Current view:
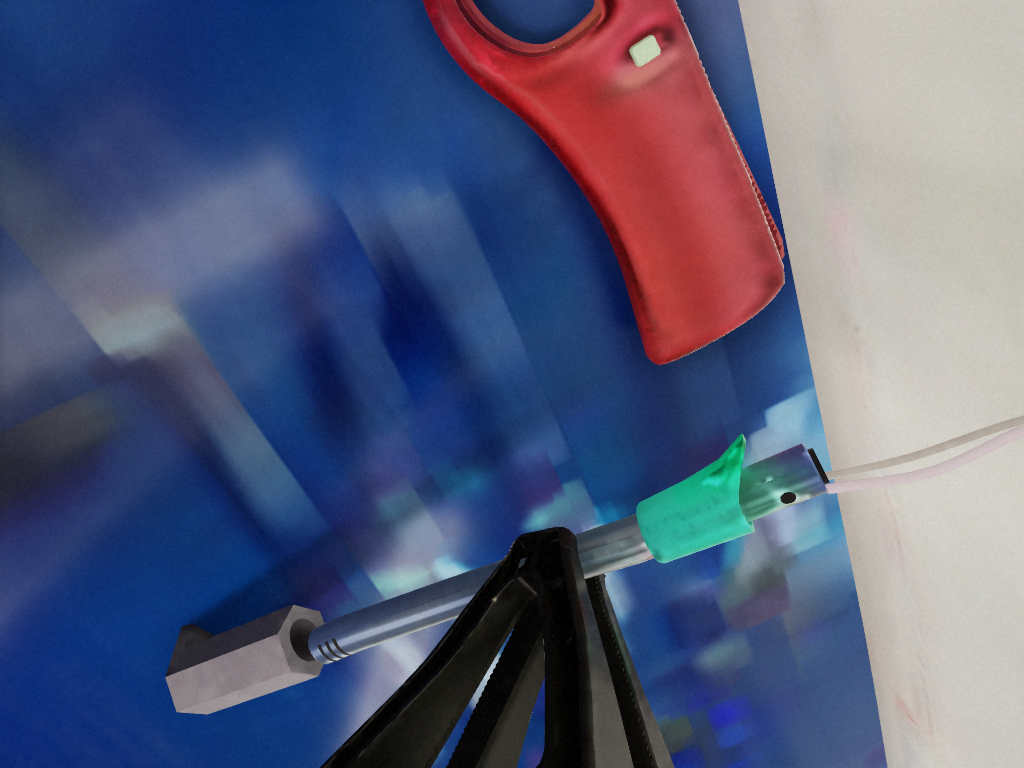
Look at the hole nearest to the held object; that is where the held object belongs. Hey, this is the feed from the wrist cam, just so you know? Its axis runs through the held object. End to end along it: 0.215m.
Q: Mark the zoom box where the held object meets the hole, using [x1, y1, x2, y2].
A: [240, 560, 420, 740]
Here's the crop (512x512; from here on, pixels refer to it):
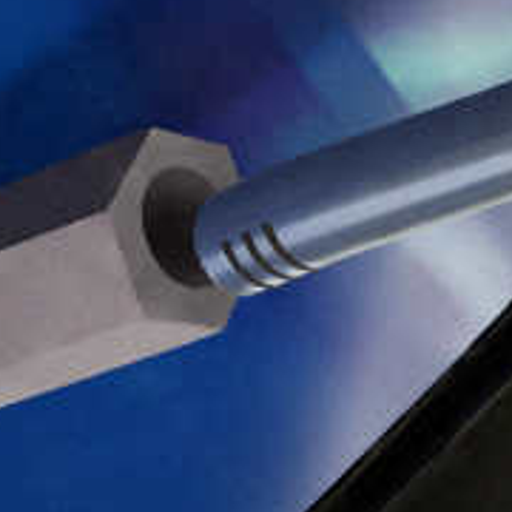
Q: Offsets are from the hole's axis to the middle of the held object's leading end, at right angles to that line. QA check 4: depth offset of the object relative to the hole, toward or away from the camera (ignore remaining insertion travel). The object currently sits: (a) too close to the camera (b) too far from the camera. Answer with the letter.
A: a
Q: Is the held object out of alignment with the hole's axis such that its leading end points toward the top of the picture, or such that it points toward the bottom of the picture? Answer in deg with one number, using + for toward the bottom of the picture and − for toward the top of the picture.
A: 0
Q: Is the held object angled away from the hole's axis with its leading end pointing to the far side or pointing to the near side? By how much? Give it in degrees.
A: 0 degrees
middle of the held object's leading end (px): [225, 246]
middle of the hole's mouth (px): [187, 227]
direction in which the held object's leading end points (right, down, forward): [-0.85, 0.41, 0.35]
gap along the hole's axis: 8.0 mm
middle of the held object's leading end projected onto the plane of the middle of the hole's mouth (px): [163, 269]
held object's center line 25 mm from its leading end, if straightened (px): [434, 171]
